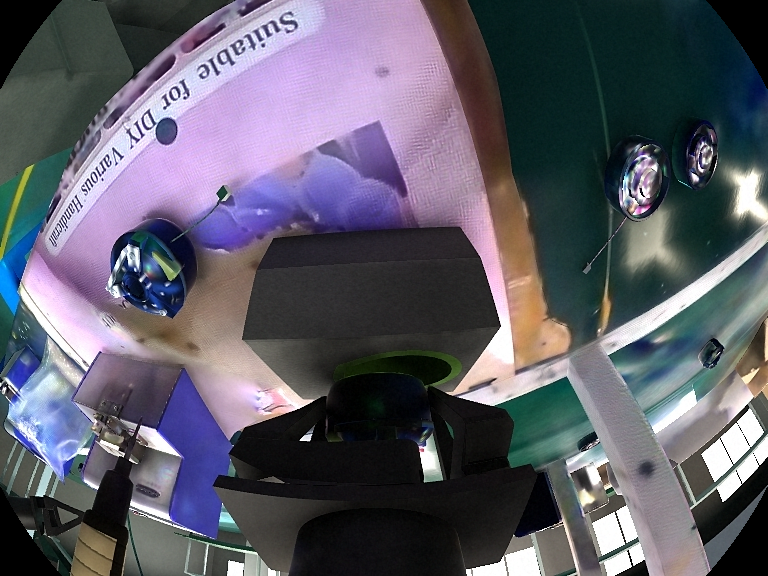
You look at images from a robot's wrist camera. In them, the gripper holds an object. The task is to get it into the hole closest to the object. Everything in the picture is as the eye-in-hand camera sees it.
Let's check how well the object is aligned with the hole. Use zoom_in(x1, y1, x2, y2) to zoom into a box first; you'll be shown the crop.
zoom_in(260, 220, 530, 490)
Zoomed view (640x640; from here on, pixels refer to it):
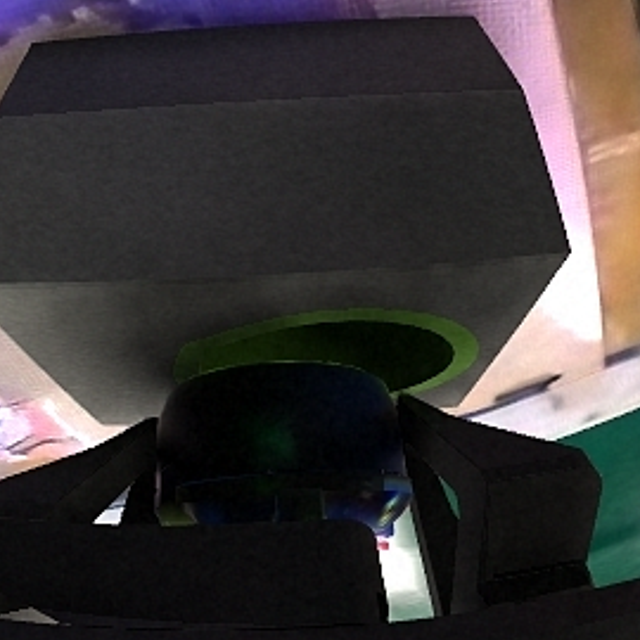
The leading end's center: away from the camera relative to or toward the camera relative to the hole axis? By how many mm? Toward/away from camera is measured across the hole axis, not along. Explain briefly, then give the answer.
Leading end at (277, 390), hole at (327, 369)
Gap along the axis ≈ 2.8 mm
Pushed straight in, it lands at (276, 380)
Its miss has a component of 7.6 px away from the camera
Scale that way ≈ 1.13 px/mm
Offset = 7.6 / 1.13 = 6.7 mm
=> 6.7 mm away
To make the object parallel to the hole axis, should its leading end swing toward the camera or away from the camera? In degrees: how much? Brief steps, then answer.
If it were straight, the object would be seen about 74° from end-on
It's seen about 74° from end-on
Its rear end leans 74 - 74 = 0°
=> 0°
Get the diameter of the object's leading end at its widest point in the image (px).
213
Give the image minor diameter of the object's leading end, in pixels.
57
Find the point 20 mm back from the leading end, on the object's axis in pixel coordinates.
(281, 465)
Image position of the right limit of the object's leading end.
(384, 382)
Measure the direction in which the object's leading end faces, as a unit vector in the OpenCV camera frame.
[-0.06, -0.83, 0.56]
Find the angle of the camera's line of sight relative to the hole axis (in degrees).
72
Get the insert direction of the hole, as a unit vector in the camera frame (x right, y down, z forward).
[-0.06, -0.82, 0.57]
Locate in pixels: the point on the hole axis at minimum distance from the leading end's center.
(328, 380)
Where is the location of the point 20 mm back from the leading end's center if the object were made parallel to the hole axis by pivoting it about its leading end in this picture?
(281, 465)
